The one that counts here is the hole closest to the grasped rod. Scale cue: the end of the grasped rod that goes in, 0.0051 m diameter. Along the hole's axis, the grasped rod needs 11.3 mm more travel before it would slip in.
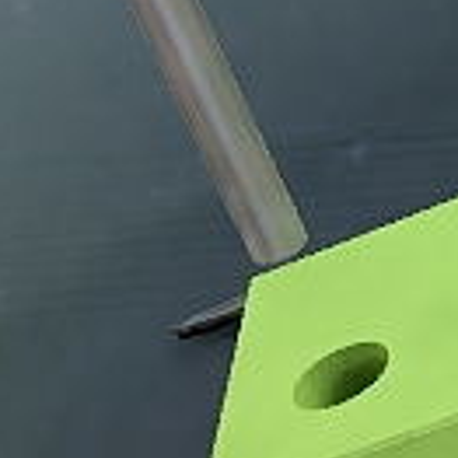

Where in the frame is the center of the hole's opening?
(340, 375)
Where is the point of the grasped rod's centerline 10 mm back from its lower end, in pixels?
(233, 146)
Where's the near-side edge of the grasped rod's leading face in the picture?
(286, 259)
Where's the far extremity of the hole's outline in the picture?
(328, 353)
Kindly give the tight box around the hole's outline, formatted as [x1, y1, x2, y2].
[292, 341, 389, 410]
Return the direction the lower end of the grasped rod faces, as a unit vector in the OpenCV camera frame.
[0.36, 0.81, 0.46]
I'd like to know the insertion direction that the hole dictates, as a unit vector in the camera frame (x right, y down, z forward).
[0.43, 0.77, 0.47]
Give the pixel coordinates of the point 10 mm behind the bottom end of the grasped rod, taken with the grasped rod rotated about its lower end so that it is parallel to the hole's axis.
(224, 151)
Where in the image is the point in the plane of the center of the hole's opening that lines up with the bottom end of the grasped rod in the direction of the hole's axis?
(339, 352)
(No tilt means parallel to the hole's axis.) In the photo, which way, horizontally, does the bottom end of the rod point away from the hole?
Left
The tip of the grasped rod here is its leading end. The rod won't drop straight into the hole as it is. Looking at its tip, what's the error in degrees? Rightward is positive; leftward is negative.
-4.3°
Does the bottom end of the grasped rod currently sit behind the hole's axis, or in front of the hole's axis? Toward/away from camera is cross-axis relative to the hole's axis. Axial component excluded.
behind
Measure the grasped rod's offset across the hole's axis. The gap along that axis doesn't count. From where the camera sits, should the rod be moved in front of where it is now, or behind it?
in front
